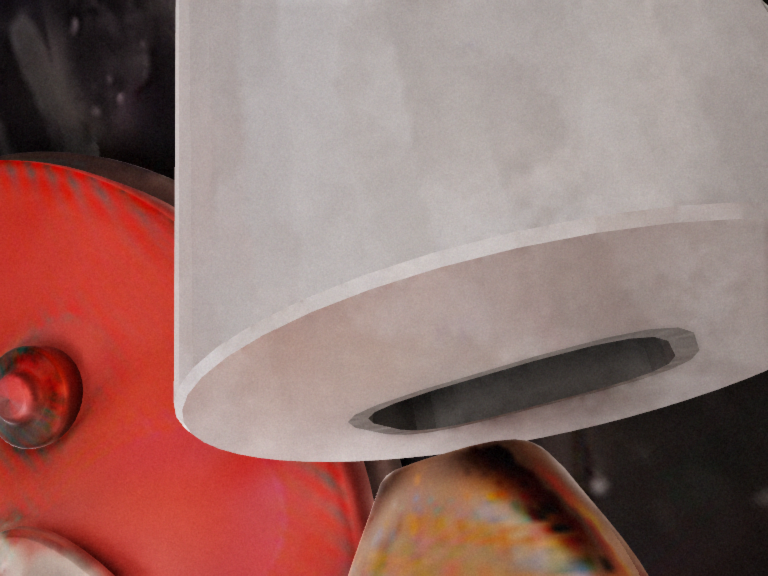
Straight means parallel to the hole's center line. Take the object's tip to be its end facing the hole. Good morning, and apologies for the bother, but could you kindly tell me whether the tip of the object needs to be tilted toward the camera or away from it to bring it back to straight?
Toward
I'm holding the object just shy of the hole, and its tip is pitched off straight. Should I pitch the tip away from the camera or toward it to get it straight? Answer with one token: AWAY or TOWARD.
TOWARD
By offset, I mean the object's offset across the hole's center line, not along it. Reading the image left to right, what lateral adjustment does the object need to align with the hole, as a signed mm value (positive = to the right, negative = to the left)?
+5.9 mm
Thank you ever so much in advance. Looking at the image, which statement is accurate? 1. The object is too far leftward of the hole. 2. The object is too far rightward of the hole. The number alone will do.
1
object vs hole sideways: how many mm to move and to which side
5.9 mm, right
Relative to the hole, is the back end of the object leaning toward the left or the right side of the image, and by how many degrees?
Toward the left side, 2.3 degrees
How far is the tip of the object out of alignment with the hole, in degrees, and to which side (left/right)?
2.3 degrees, right
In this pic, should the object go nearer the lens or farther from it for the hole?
Nearer
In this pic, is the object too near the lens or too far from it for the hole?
Too far
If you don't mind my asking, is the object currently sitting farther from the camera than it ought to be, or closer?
farther
